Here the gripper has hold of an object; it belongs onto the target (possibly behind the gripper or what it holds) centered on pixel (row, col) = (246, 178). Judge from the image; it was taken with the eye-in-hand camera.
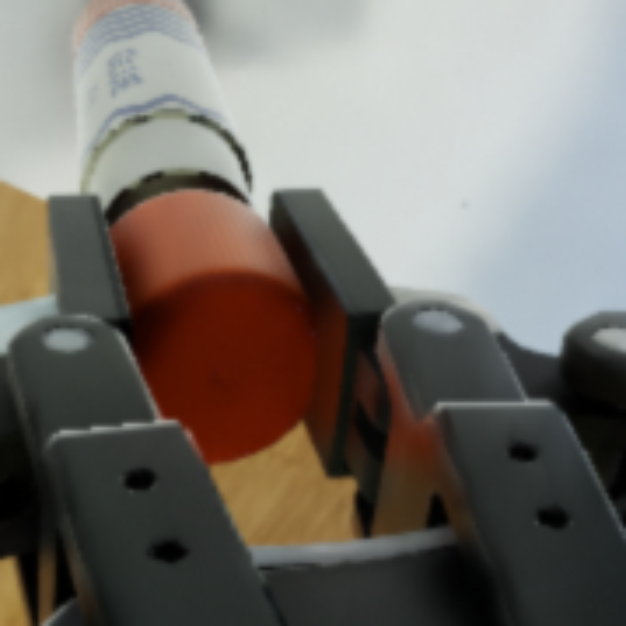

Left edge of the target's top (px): (95, 263)
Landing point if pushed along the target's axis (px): (180, 255)
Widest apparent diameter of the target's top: 169 px
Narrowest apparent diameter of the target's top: 150 px
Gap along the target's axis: 8.2 mm
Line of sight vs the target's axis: 27°
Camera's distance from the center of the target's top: 17.7 cm
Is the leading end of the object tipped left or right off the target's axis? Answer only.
Left
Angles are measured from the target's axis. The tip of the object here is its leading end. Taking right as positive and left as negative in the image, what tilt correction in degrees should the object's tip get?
4°
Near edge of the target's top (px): (162, 169)
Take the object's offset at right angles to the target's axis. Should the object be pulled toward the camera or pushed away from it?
pulled
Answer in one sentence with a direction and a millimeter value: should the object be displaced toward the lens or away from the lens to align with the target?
It should be displaced 1.5 mm toward the lens.
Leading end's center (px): (185, 283)
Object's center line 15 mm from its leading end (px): (205, 337)
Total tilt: 4°
